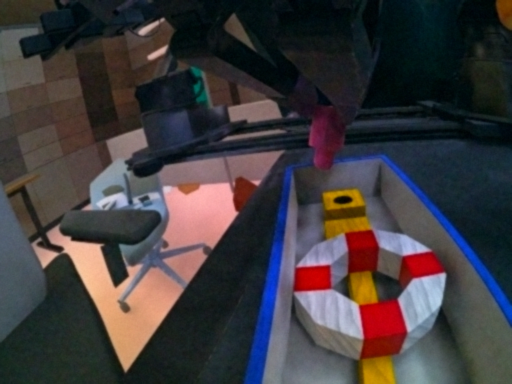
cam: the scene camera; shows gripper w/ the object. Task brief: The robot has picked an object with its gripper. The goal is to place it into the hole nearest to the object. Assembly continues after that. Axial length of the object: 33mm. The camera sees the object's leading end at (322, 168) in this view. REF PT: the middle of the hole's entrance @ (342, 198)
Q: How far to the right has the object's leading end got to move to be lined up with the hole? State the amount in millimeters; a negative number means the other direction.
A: +10.1
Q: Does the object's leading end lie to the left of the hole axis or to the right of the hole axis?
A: left
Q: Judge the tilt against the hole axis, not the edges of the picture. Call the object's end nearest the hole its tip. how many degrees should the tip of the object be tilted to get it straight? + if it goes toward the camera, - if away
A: -8.5°
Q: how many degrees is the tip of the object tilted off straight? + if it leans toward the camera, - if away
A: +8.5°
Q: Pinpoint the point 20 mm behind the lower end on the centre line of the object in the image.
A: (328, 131)
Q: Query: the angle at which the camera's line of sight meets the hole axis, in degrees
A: 64.0
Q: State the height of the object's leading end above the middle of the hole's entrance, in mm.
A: 19.2
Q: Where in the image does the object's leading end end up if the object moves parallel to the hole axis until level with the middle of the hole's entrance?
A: (325, 200)
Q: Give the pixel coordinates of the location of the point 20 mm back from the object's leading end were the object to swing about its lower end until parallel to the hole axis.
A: (318, 131)
